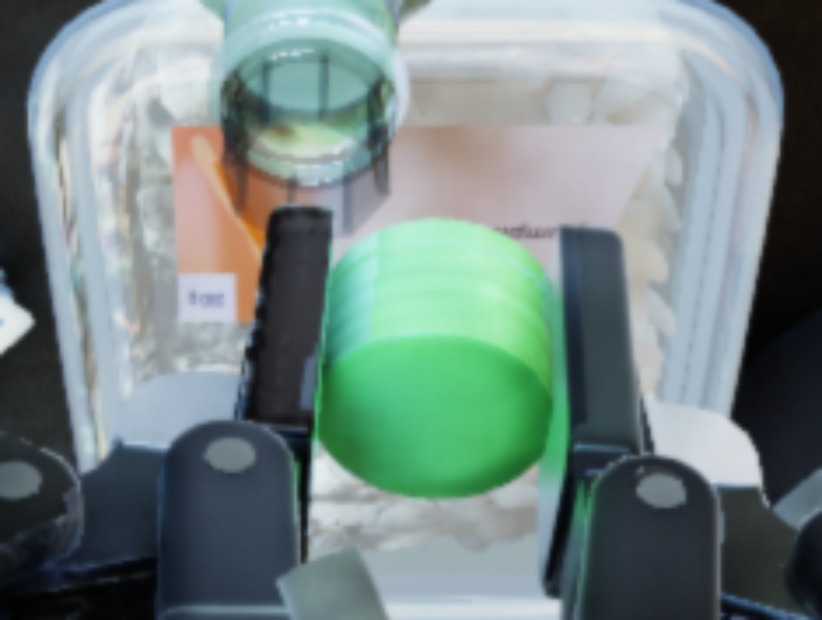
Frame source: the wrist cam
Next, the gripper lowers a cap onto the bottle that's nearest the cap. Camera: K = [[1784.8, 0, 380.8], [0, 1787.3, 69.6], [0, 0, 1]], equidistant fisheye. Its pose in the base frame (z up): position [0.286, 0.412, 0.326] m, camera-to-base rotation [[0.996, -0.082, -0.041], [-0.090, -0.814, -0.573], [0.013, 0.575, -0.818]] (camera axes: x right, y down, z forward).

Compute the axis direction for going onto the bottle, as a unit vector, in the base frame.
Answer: [0.00, 0.00, -1.00]

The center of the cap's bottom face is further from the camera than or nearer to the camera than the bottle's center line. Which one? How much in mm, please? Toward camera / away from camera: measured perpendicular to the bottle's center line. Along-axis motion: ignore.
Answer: 0.5 mm further

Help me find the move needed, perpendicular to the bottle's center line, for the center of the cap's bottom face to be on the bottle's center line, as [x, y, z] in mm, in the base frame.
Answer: [-15.0, 1.8, 0.0]

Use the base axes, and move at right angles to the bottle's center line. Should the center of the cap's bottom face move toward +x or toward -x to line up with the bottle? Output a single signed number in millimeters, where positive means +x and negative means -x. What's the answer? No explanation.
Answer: -15.0

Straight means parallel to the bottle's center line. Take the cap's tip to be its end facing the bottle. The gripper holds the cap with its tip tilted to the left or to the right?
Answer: The tip is tilted to the right.

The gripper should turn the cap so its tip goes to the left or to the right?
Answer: So the tip goes to the left.

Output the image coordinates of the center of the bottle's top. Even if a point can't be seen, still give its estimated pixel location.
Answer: (306, 180)

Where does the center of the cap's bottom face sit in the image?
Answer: (440, 306)

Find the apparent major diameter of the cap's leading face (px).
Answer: 232

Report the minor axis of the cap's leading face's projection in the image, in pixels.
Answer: 169

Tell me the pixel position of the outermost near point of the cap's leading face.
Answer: (441, 217)

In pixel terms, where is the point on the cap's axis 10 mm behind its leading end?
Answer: (436, 370)

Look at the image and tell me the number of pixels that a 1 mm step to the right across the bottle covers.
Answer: 8.3

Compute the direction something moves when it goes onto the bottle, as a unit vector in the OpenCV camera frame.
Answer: [-0.01, -0.57, 0.82]

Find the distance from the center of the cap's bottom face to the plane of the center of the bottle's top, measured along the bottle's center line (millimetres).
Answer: 21.9

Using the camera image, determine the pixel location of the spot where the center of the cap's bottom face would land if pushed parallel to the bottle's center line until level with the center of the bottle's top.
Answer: (432, 182)
